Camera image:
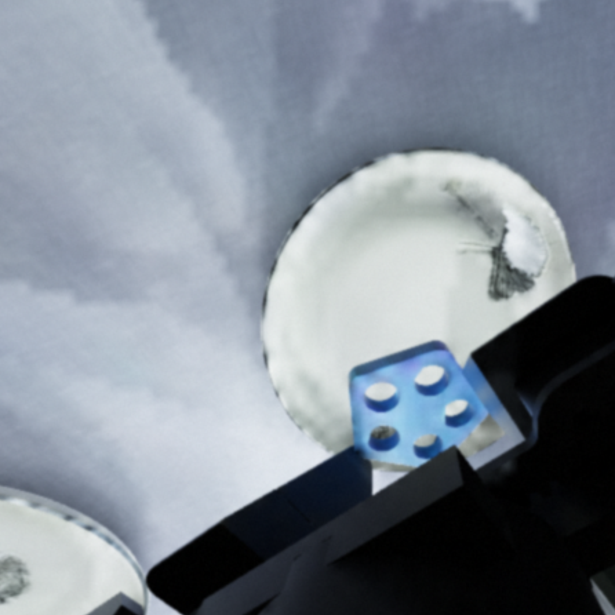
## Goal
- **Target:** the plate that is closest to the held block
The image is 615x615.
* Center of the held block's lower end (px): (413, 405)
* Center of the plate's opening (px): (435, 344)
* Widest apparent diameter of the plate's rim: 328 px
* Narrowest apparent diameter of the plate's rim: 289 px
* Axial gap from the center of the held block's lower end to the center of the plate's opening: 72 mm
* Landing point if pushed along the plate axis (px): (373, 338)
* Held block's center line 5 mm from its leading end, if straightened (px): (416, 411)
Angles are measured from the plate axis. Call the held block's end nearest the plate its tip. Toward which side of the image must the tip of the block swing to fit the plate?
Left
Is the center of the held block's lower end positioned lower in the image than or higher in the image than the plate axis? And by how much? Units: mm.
8 mm higher
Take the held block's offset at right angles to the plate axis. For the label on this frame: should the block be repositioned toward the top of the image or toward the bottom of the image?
Bottom
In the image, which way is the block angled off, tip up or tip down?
Tip up
